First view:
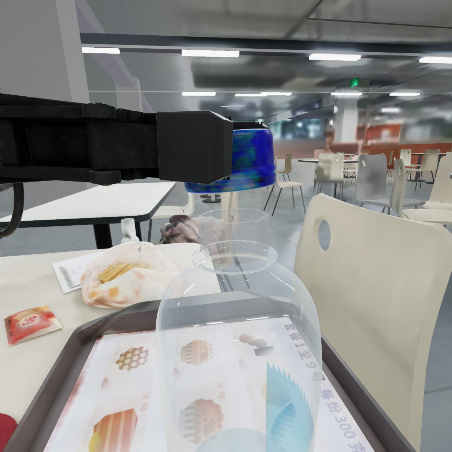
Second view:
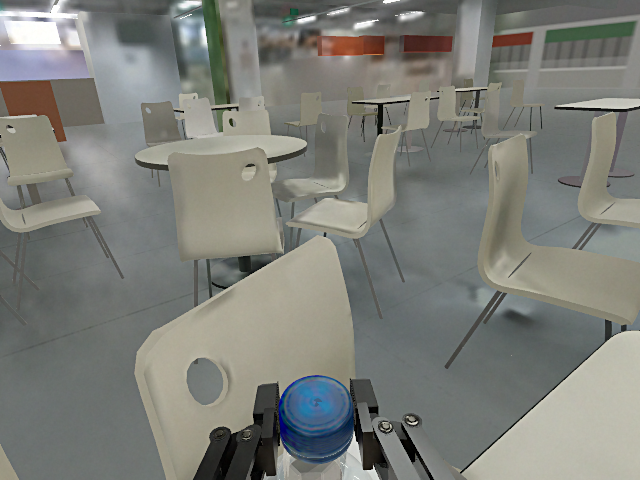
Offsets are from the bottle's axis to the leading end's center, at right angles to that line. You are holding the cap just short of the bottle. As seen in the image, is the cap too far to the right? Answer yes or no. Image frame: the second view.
Yes
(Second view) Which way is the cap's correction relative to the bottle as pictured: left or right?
Left
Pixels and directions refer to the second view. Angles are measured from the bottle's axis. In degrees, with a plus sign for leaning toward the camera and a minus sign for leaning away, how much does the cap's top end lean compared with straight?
+3°
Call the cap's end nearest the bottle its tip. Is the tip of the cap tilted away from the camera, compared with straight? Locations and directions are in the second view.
Yes
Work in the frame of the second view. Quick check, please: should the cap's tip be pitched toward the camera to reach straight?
Yes
